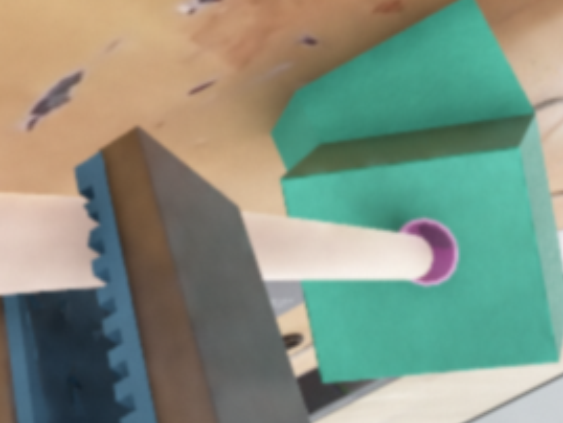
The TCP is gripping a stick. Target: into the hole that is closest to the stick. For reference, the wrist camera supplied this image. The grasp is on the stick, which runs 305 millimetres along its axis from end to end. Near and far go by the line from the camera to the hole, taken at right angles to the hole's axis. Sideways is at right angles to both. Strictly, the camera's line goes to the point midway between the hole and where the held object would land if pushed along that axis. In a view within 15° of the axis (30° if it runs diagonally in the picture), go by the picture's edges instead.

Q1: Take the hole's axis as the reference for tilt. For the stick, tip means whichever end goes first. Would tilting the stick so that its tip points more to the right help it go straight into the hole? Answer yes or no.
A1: no
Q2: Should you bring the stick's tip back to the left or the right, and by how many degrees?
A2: The left, 11°
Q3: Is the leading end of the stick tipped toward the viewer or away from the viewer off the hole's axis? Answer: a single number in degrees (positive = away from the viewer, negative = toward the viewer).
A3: 14
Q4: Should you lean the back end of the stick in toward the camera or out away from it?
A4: away
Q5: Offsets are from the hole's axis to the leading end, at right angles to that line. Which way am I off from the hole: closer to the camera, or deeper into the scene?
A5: Deeper into the scene.
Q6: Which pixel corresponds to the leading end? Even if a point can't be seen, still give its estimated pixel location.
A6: (411, 256)
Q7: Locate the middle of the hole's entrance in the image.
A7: (425, 252)
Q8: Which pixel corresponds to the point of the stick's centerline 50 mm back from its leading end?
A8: (353, 259)
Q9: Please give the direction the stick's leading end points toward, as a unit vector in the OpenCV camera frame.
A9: [0.30, 0.15, 0.94]
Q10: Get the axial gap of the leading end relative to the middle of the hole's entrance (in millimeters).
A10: 3.8 mm
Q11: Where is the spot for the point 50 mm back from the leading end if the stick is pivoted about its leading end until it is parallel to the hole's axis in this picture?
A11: (363, 333)
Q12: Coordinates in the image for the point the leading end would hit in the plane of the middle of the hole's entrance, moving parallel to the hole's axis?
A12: (414, 252)
